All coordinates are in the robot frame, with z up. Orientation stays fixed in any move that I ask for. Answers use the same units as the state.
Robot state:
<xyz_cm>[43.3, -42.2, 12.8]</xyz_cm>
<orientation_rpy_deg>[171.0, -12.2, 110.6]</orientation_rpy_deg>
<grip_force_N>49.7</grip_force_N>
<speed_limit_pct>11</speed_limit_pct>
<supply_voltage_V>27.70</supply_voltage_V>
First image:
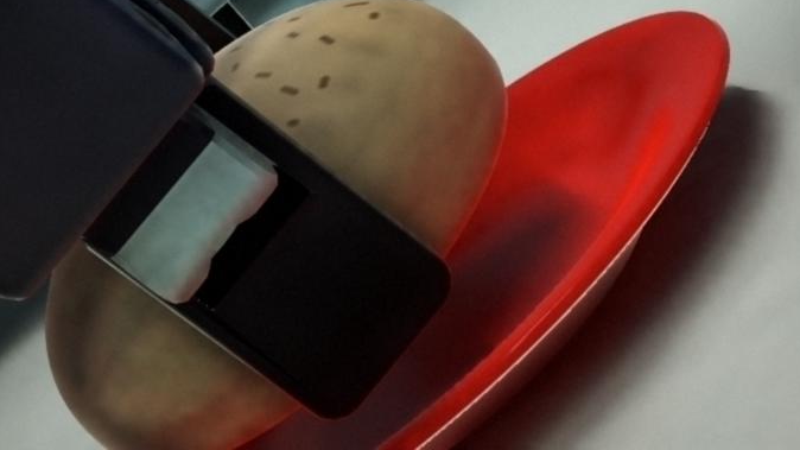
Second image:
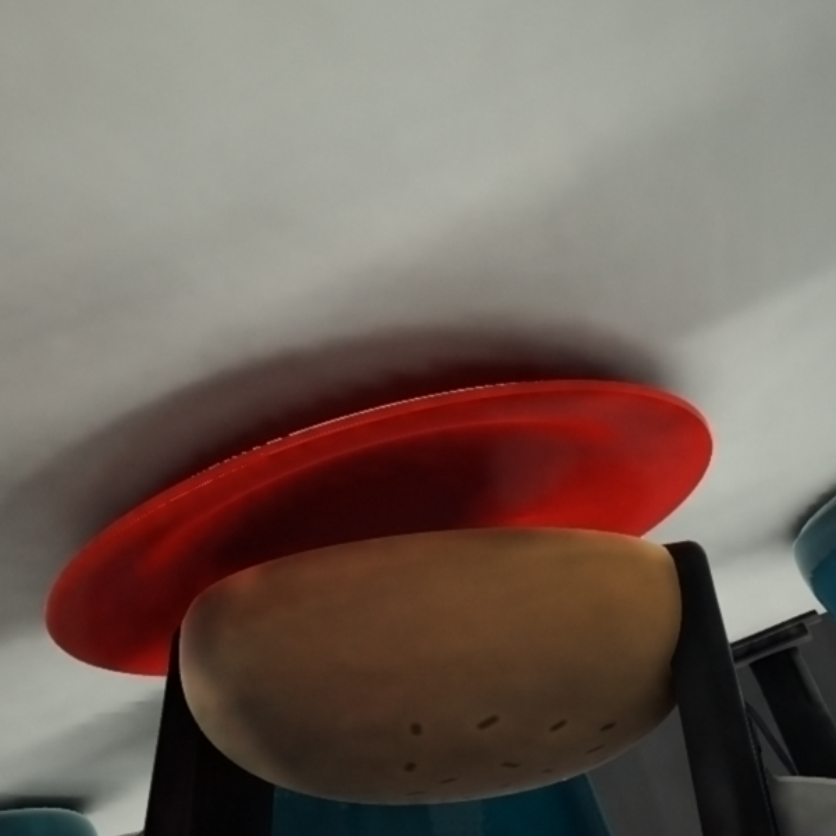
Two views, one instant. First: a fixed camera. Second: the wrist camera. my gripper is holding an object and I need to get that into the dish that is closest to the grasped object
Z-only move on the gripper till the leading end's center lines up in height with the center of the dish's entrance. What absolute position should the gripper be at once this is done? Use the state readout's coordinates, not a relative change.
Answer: [43.3, -42.2, 11.9]

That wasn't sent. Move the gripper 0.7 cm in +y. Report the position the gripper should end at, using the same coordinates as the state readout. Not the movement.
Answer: [43.3, -41.5, 12.8]
